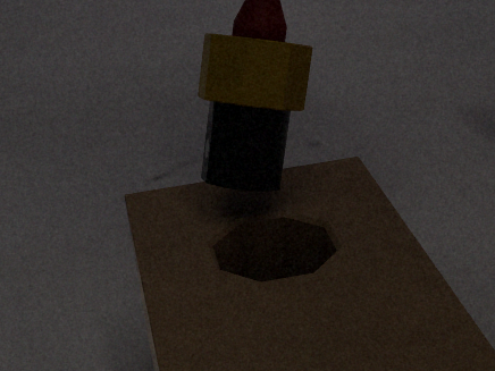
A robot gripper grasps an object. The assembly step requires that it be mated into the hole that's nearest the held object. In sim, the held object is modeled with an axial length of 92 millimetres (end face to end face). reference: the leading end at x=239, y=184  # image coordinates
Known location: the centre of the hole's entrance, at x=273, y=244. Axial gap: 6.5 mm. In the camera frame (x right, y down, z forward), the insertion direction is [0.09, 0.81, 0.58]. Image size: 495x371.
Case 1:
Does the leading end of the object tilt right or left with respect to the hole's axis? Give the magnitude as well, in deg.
left, 12°
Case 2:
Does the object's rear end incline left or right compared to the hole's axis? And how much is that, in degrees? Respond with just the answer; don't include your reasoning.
right, 12°
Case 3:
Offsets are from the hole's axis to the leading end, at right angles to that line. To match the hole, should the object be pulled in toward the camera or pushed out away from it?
Pulled in
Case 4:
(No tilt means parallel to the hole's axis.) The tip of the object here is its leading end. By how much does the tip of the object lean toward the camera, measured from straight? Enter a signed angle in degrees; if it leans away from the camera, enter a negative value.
19°
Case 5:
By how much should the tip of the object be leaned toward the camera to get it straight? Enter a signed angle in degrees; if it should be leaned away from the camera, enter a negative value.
-19°
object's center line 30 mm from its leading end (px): x=258, y=39
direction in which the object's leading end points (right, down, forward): [-0.12, 0.95, 0.28]
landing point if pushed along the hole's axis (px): x=242, y=211
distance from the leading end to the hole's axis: 16 mm
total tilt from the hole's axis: 23°
